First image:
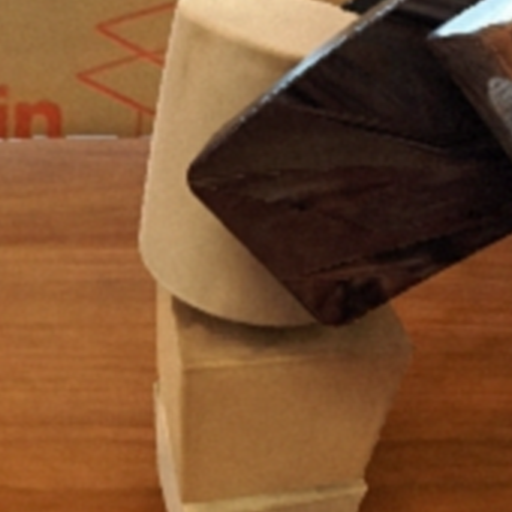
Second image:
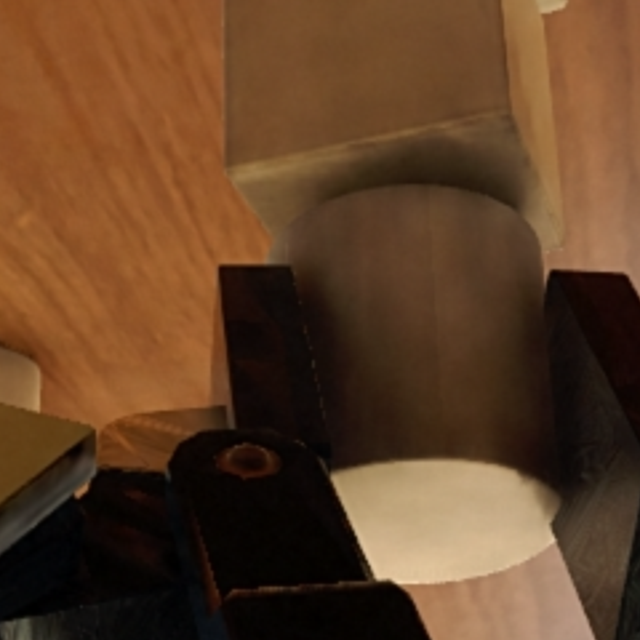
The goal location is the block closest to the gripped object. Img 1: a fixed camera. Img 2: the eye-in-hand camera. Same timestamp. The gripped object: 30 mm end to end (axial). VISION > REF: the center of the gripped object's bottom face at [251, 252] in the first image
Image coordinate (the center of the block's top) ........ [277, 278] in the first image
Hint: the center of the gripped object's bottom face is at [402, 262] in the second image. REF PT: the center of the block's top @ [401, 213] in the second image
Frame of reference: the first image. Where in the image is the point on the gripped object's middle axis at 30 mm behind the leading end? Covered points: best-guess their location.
[319, 25]
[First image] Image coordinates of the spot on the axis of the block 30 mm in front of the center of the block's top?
[321, 58]
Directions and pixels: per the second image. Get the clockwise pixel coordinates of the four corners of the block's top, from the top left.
[219, 173], [512, 112], [570, 251], [310, 297]
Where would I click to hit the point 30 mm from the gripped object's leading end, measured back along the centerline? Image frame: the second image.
[418, 525]
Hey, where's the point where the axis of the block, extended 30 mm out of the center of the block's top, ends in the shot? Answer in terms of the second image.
[418, 487]
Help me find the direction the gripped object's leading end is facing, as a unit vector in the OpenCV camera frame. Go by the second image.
[0.03, -0.87, 0.50]
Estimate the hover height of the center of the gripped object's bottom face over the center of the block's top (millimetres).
3.7 mm
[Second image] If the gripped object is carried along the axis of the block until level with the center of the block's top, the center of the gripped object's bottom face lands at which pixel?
[400, 231]
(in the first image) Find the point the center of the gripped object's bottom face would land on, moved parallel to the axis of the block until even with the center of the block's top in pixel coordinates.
[248, 274]
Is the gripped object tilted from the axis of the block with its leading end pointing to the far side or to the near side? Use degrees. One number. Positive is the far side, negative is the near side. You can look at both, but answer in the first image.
0
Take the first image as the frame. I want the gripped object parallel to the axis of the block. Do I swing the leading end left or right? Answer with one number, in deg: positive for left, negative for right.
-6
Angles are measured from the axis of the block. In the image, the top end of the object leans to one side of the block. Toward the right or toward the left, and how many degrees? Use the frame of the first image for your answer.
Toward the right, 6°
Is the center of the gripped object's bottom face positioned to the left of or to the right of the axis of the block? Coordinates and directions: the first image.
Left
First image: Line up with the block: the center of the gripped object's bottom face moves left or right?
Right
